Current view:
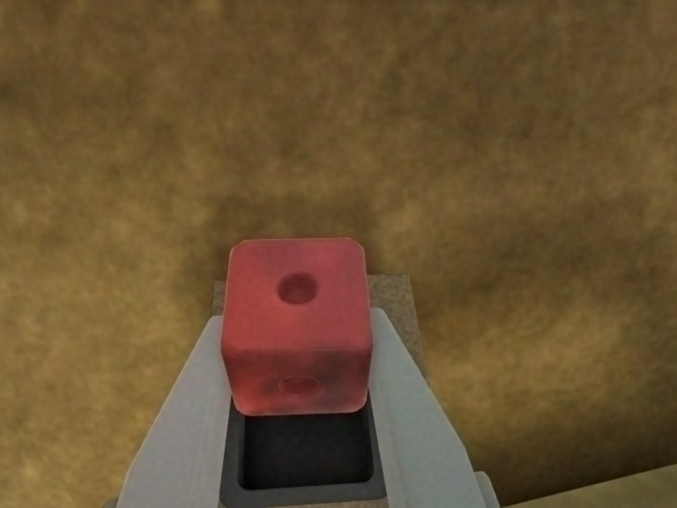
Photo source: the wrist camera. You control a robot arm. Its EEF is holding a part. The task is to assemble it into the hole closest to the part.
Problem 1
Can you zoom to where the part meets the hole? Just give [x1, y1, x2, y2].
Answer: [160, 148, 520, 508]
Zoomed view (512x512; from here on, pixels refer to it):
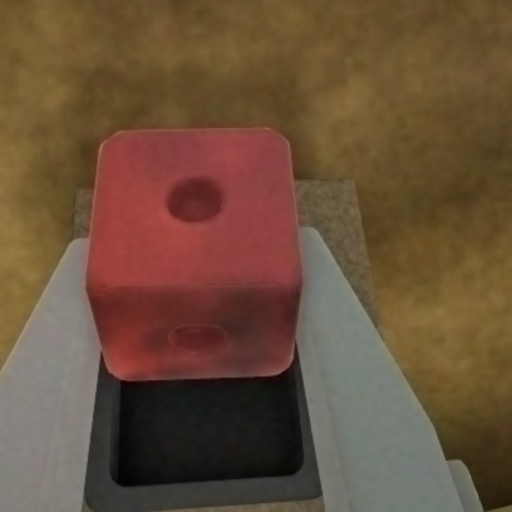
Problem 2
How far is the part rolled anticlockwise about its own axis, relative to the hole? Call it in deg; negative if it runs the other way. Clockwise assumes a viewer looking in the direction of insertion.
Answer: -2
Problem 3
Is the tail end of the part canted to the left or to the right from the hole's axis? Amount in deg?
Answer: 1 degree left
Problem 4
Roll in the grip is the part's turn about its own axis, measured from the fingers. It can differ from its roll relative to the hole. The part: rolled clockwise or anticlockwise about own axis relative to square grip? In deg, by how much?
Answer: 2 degrees clockwise
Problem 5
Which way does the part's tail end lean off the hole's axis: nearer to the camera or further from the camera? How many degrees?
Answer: 5 degrees further
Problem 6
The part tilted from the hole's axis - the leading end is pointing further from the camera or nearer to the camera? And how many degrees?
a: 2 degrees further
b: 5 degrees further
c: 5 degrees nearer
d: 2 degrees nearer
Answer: c
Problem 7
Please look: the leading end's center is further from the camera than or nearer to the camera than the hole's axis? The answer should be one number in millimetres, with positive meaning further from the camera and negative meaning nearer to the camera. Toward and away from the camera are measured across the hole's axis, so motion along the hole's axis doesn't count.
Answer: 10.4
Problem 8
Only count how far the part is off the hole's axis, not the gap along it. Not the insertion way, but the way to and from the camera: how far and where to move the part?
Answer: 10.4 mm closer to the camera
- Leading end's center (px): x=200, y=302
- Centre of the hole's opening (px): x=204, y=384
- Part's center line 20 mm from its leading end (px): x=197, y=243
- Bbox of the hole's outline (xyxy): [108, 296, 305, 488]
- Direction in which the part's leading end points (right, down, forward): [-0.02, 0.66, 0.75]
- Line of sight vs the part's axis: 30 degrees
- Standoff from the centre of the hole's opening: 16.0 mm
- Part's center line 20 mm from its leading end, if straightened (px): x=198, y=251
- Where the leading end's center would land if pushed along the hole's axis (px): x=201, y=336
